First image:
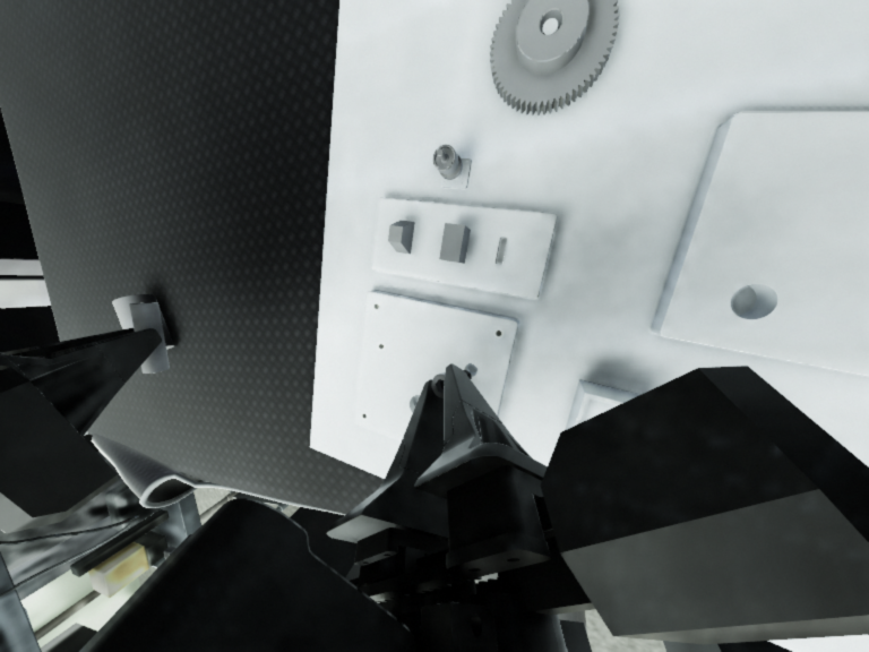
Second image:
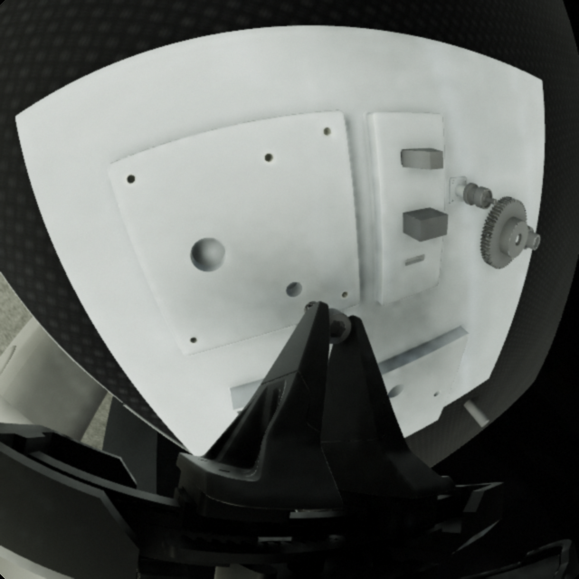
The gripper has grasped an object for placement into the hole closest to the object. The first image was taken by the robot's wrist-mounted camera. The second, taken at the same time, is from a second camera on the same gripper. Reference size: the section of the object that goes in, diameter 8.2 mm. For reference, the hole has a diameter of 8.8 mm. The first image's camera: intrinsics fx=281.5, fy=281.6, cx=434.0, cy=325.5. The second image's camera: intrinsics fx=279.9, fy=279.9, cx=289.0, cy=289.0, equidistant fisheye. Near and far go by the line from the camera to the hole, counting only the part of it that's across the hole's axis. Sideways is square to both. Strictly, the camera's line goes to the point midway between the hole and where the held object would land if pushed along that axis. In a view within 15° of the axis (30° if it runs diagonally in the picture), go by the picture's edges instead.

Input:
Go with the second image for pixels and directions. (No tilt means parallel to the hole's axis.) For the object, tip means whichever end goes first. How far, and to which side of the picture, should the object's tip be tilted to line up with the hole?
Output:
8° to the right
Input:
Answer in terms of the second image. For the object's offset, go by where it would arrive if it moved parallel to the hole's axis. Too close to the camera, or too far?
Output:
Too far.
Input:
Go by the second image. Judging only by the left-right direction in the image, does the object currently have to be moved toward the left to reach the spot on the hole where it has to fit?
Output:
Yes
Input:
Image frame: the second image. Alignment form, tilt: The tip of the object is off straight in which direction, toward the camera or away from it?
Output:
The tip is off straight by 13° away from the camera.
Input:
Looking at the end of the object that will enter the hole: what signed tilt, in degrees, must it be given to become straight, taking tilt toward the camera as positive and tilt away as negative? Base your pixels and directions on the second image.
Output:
13°
